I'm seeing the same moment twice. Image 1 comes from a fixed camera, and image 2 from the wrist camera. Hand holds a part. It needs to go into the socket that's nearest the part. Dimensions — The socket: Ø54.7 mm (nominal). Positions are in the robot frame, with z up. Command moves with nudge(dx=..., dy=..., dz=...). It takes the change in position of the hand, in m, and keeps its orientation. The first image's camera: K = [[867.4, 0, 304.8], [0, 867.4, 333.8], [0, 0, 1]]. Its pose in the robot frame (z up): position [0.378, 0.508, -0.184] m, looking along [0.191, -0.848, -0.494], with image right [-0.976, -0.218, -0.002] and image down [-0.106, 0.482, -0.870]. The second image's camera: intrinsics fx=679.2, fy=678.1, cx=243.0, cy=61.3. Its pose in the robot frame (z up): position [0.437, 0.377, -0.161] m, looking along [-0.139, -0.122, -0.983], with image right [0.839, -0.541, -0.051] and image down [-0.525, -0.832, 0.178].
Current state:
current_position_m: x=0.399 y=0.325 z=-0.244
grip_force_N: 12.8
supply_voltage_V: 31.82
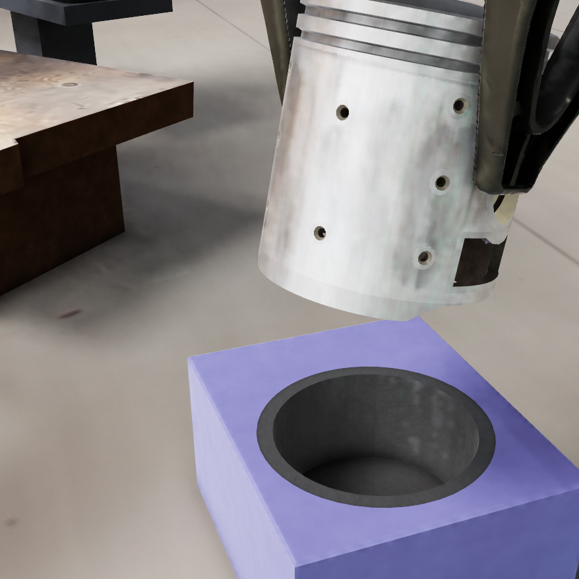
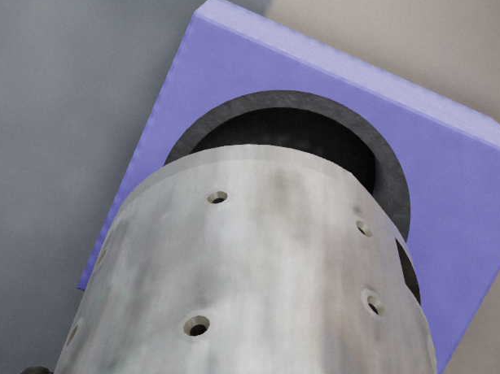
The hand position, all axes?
x=0.399 y=0.325 z=-0.244
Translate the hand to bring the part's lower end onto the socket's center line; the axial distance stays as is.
nudge(dx=-0.001, dy=-0.010, dz=0.000)
